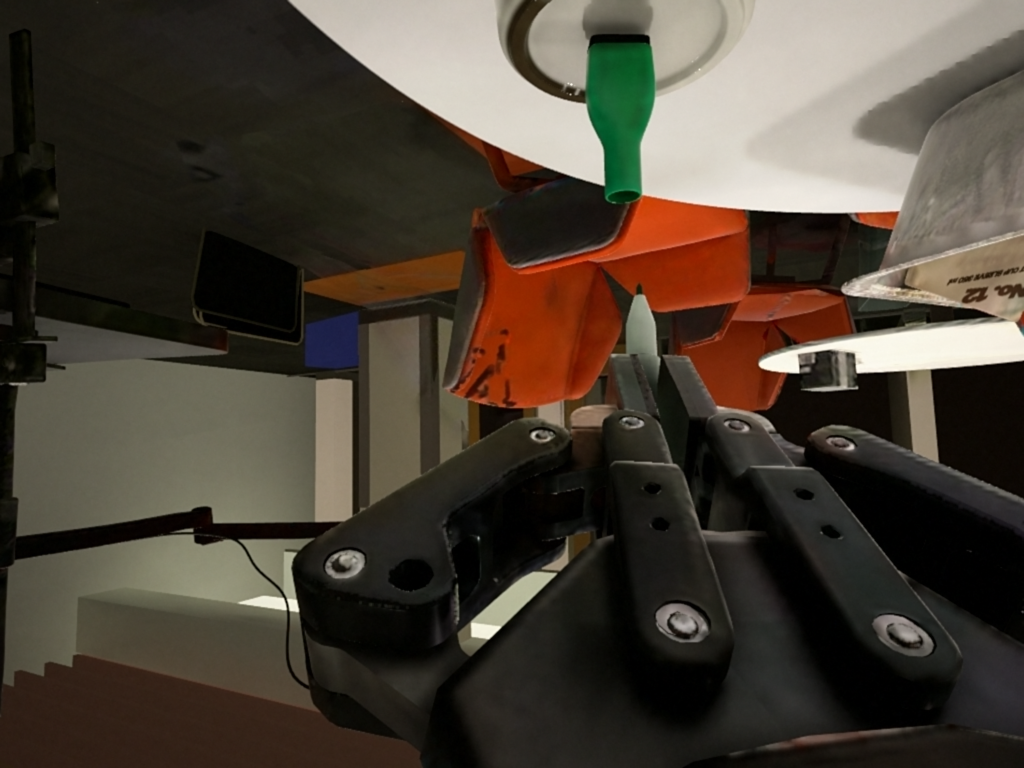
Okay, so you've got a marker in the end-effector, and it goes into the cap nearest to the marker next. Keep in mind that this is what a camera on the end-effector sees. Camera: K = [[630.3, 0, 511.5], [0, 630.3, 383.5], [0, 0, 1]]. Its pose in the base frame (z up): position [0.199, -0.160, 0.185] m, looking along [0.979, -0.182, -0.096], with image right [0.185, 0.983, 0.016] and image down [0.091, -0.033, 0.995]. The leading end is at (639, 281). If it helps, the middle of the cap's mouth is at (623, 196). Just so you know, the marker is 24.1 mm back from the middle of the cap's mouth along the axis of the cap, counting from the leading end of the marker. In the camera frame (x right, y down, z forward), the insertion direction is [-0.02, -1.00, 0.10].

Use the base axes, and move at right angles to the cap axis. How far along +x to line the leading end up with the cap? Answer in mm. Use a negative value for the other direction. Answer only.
-5
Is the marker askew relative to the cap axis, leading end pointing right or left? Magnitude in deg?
0°
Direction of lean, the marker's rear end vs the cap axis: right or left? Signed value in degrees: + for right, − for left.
0
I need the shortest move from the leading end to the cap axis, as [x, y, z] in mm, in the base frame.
[-5.3, -3.6, 0.0]
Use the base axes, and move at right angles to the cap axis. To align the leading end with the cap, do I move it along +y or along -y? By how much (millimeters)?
-y, 4 mm
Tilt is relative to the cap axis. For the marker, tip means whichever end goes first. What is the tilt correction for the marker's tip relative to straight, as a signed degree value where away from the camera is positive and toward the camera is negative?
-14°
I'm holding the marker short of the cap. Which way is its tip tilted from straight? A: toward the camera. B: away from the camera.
B
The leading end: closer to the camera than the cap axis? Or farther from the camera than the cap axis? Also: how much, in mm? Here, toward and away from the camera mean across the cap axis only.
Farther, 5 mm
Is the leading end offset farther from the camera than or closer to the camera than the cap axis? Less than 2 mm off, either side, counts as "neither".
Farther
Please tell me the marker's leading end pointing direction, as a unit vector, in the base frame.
[0.24, 0.01, -0.97]
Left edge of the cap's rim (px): (607, 198)
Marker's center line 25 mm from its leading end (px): (641, 360)
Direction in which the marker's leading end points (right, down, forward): [0.03, -0.95, 0.32]
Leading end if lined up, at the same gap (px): (626, 277)
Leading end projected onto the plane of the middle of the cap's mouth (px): (636, 202)
